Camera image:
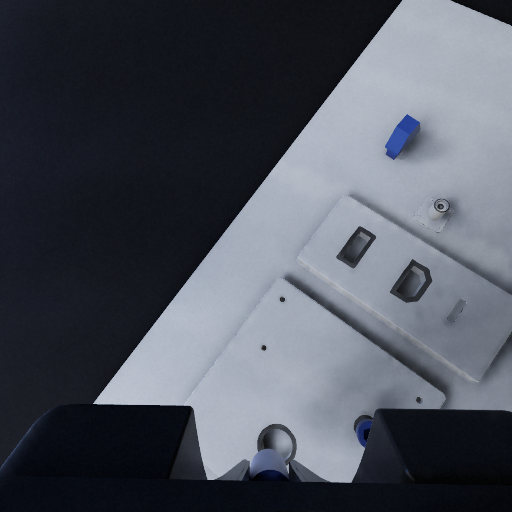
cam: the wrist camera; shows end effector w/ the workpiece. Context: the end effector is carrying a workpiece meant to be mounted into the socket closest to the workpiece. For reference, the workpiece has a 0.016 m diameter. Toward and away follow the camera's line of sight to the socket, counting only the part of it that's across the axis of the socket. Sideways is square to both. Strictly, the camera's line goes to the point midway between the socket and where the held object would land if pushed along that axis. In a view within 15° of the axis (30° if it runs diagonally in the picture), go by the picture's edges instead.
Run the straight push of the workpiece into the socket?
Not yet. Swing the workpiece's tail end 4.9 degrees to the left and 9.5 degrees further from the camera, pivoting on its leading end. Shift the workpiece 0.6 mm nearer to the camera. Then slide it straight in.

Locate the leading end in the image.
(268, 468)

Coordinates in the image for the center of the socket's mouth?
(276, 445)

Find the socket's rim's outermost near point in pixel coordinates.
(283, 430)

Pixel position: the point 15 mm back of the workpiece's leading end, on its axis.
(268, 475)

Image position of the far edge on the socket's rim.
(270, 461)

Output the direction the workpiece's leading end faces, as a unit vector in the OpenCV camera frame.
[0.01, 0.34, 0.94]

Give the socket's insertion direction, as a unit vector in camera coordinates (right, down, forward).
[0.16, 0.23, 0.96]

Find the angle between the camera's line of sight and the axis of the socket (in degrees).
15.1 degrees

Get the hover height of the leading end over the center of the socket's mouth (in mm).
36.2 mm

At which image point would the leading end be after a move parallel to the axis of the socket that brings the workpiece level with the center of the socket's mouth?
(276, 447)

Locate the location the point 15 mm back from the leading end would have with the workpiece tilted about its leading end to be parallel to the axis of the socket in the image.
(263, 480)

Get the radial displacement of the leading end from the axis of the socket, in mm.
0.6 mm
